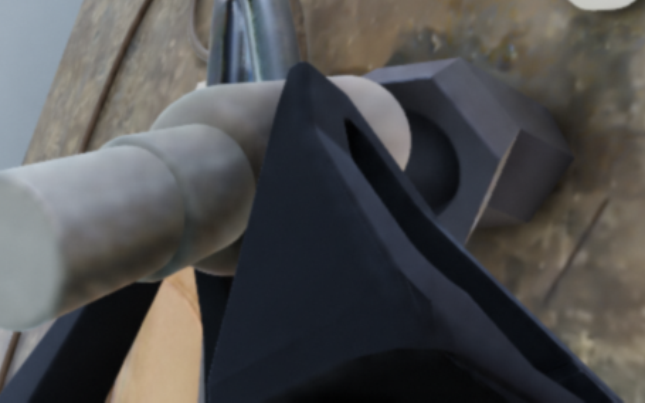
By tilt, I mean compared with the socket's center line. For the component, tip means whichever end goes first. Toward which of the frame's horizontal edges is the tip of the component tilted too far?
Toward the bottom edge

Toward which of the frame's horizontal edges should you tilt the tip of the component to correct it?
Toward the top edge

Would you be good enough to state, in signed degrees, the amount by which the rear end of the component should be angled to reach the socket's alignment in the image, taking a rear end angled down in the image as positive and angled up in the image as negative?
+9.0°

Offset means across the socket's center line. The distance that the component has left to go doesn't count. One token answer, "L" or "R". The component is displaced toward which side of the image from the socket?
L

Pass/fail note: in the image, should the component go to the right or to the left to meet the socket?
To the right

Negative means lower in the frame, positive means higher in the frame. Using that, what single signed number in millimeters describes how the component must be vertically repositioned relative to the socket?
-10.0 mm

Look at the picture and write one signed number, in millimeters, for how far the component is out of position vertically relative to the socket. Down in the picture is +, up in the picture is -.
-10.0 mm

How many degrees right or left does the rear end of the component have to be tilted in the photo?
2.5° left.

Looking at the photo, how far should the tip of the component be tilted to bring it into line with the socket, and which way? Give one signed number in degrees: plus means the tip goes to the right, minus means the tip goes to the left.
2.5°

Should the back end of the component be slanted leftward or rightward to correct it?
It should be slanted leftward.
